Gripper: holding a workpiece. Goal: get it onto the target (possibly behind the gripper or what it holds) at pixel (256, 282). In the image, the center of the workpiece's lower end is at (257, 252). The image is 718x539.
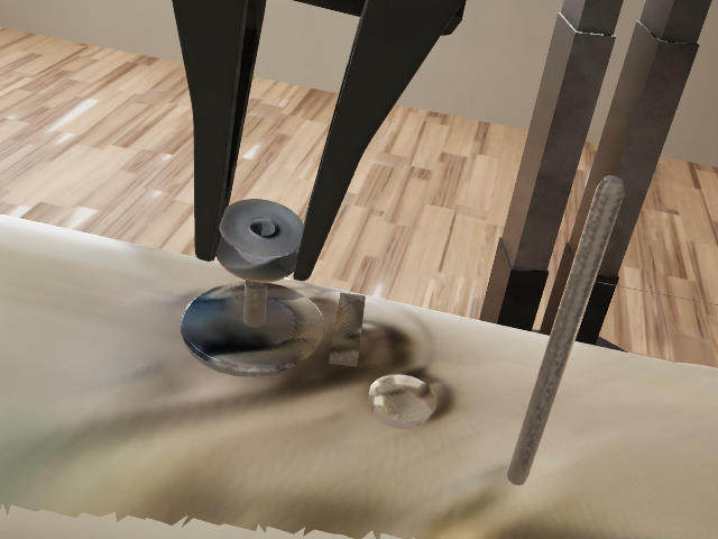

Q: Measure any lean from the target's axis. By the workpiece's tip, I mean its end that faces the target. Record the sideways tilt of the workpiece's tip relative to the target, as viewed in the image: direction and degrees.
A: Left, 6°

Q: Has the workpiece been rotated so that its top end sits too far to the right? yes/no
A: yes

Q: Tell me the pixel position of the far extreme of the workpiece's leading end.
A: (259, 225)

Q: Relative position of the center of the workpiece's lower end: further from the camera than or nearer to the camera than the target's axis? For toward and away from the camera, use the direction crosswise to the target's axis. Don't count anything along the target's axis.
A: Further

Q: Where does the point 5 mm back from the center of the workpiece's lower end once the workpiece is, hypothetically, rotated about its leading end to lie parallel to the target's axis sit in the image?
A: (258, 235)

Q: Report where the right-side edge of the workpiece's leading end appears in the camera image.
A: (299, 257)

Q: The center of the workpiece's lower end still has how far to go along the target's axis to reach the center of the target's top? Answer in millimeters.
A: 8.6 mm

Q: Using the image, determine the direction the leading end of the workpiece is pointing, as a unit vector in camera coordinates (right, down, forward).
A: [-0.22, 0.71, 0.66]

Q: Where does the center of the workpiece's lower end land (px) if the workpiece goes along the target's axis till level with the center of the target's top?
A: (256, 281)

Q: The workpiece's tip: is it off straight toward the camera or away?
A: Away, by 10°.

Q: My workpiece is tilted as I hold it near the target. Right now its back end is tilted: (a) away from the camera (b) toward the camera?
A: b
